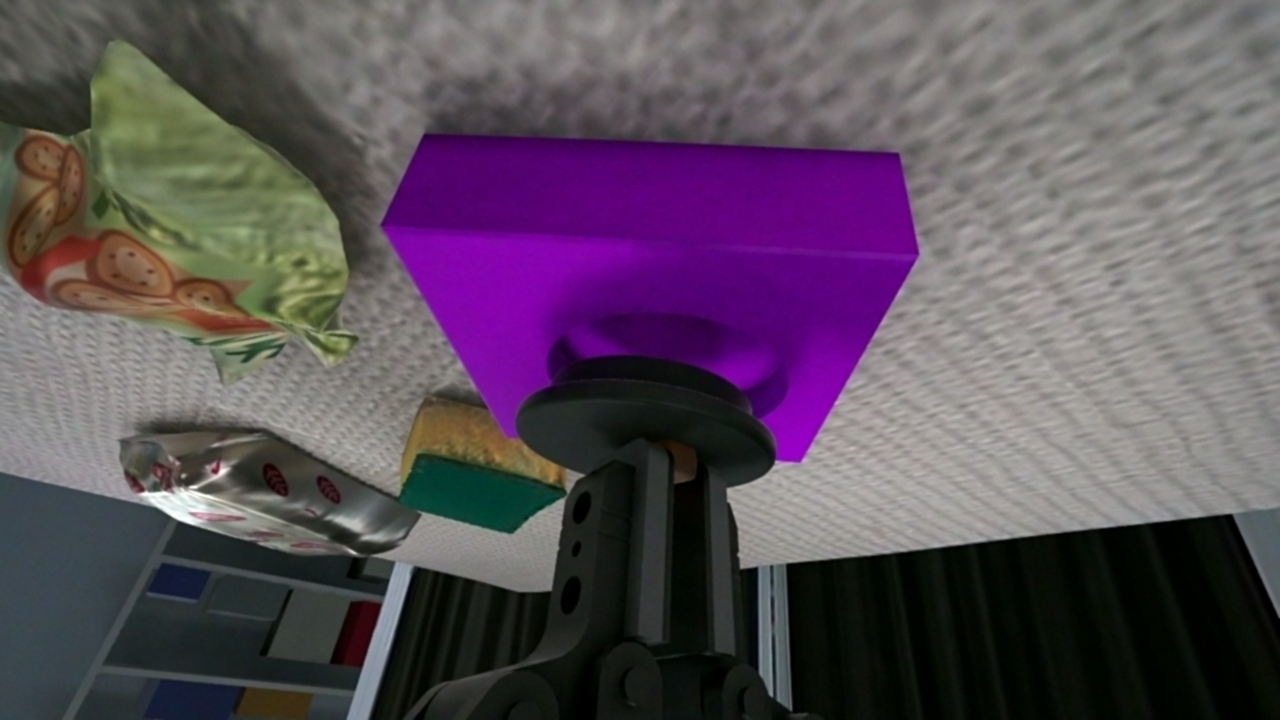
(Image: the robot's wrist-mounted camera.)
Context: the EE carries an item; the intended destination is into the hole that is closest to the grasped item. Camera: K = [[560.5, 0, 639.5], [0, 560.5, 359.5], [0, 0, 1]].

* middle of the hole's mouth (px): [665, 383]
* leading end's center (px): [649, 403]
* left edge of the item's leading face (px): [550, 390]
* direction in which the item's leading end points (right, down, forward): [0.13, -0.88, 0.46]
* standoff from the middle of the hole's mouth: 10.3 mm
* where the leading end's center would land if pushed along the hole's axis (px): [653, 366]
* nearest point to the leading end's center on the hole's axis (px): [662, 419]
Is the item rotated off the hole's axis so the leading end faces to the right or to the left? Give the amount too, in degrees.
right, 2 degrees
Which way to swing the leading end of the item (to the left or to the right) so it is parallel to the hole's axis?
left
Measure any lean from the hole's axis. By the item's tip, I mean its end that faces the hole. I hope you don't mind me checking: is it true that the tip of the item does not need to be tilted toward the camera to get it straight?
Yes
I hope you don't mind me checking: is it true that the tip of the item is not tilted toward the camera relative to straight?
No
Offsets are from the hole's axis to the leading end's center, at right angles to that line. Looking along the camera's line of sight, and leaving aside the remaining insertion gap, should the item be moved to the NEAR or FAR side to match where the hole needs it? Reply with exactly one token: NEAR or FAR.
FAR
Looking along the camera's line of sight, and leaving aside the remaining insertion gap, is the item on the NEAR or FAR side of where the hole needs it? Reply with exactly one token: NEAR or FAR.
NEAR
